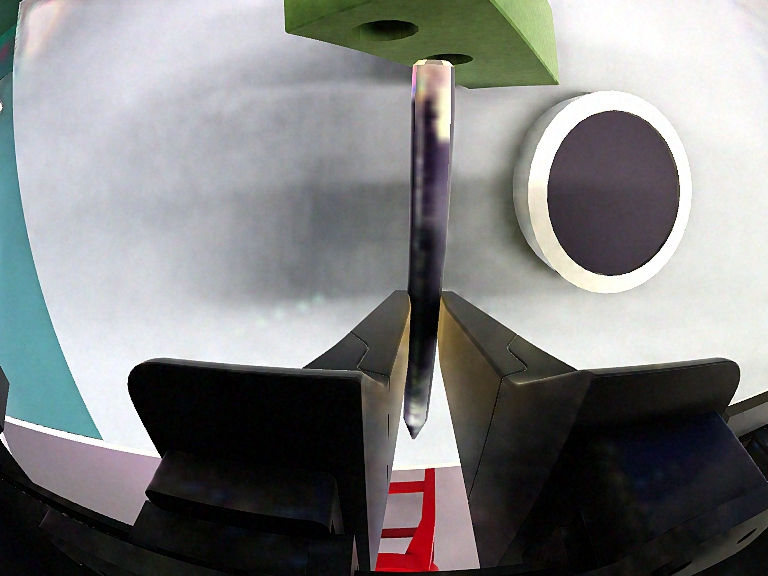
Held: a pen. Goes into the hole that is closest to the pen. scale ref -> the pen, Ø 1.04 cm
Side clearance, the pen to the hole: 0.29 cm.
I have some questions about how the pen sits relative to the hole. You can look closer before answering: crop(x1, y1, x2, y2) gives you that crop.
crop(290, 0, 560, 270)
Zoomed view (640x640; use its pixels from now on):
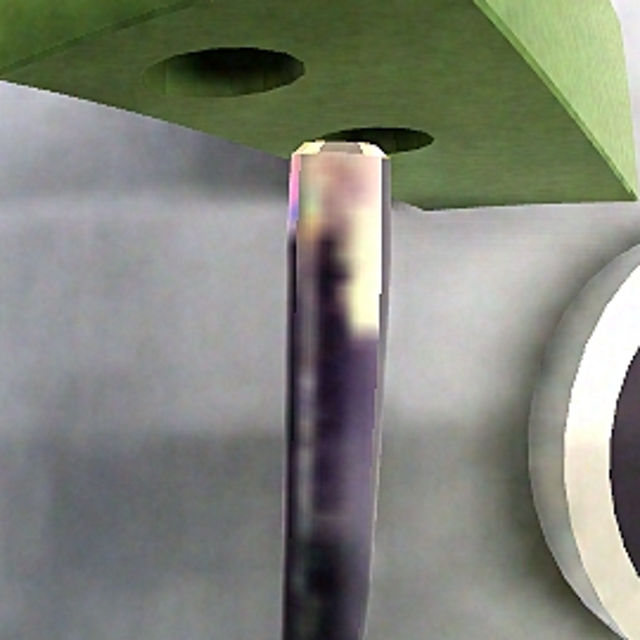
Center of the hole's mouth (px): x=222, y=74
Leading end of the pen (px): x=340, y=145
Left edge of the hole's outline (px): x=140, y=83
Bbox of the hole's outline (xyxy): [140, 47, 304, 98]
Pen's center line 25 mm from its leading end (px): x=334, y=391
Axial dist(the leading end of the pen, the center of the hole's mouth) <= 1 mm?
No
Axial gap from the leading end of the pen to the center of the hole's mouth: 8.4 mm
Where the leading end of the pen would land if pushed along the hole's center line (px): x=334, y=67
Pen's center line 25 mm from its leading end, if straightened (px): x=357, y=394
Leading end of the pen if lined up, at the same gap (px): x=228, y=152
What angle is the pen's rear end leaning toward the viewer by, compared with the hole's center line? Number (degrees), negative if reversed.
-8
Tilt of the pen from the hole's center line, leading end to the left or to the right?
Right
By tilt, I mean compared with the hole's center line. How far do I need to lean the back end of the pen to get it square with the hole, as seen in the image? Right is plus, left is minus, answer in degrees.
5°
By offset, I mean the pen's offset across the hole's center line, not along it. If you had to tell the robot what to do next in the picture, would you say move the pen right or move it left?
I'd say move it left.
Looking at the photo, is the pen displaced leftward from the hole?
No
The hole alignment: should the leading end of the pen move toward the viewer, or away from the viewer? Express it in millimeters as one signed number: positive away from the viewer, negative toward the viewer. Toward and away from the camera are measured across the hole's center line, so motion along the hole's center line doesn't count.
0.2
